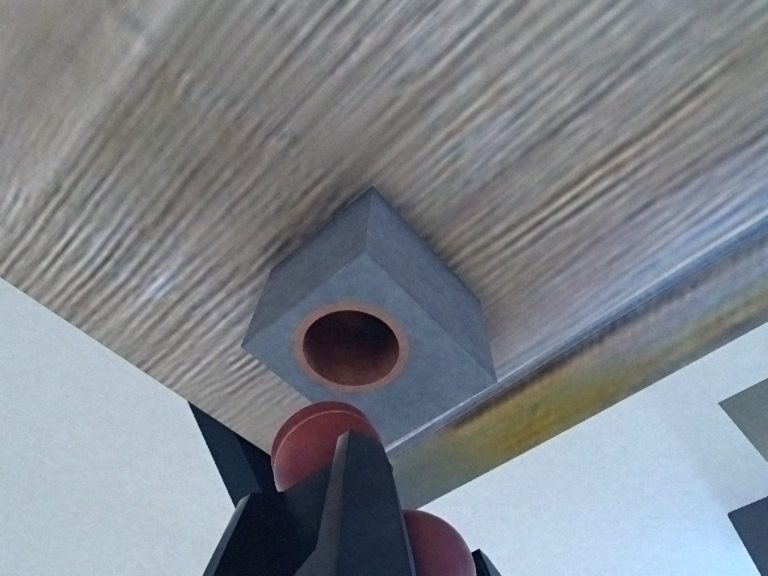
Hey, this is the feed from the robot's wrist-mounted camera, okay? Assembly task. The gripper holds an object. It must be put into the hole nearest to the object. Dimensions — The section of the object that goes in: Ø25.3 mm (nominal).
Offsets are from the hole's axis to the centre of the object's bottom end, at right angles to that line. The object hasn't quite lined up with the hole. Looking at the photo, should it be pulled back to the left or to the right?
It should be pulled back to the right.
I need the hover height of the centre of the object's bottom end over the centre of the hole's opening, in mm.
36 mm
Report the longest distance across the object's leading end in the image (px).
108 px
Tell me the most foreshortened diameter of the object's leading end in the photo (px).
89 px
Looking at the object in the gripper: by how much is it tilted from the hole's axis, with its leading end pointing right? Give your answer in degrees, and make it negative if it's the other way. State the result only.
-18
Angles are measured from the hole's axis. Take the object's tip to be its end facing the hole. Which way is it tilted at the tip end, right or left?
left
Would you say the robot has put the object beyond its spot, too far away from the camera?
Yes
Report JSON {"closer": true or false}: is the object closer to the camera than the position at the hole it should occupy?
{"closer": false}
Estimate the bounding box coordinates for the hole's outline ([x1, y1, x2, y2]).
[302, 310, 399, 385]
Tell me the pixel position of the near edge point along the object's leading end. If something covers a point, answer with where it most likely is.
[323, 399]
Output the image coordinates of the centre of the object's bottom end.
[323, 447]
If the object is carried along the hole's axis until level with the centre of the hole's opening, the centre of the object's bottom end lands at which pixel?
[338, 350]
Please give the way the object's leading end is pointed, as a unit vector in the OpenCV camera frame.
[-0.33, -0.25, 0.91]
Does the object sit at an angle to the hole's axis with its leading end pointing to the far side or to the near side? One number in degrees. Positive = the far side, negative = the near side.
21
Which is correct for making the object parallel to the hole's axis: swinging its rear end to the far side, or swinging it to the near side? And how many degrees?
far side, 21°
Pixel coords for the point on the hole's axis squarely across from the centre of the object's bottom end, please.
[338, 446]
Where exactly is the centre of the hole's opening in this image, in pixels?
[350, 349]
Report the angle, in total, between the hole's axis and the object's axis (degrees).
27°
